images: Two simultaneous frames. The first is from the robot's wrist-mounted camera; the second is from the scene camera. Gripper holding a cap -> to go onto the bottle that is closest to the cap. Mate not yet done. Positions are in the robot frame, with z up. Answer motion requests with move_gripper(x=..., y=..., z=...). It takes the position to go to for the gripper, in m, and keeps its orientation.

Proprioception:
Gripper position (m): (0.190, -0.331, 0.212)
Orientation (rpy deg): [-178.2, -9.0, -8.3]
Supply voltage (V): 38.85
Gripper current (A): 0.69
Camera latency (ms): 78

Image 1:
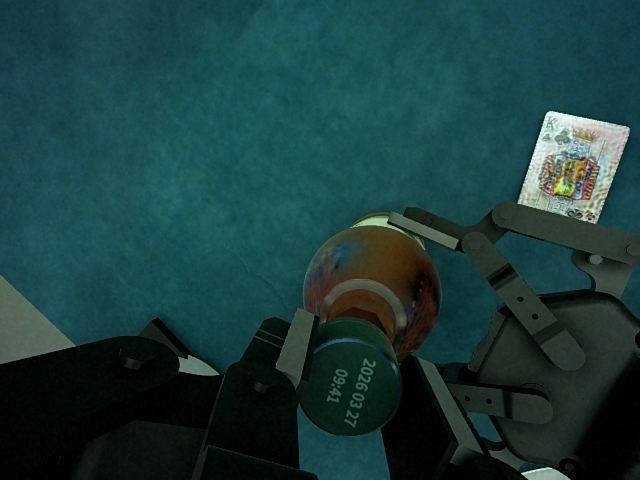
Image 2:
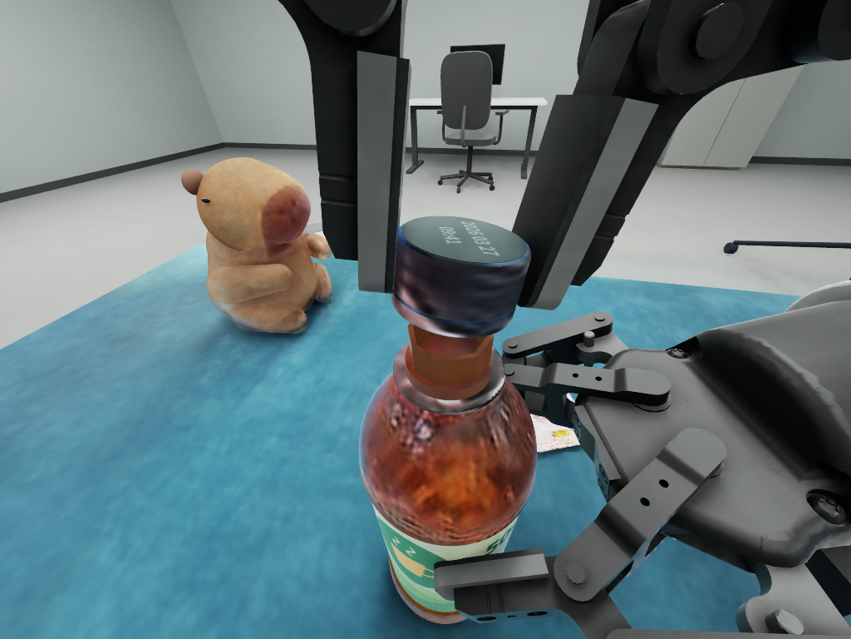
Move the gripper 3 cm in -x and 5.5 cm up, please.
move_gripper(x=0.160, y=-0.331, z=0.267)
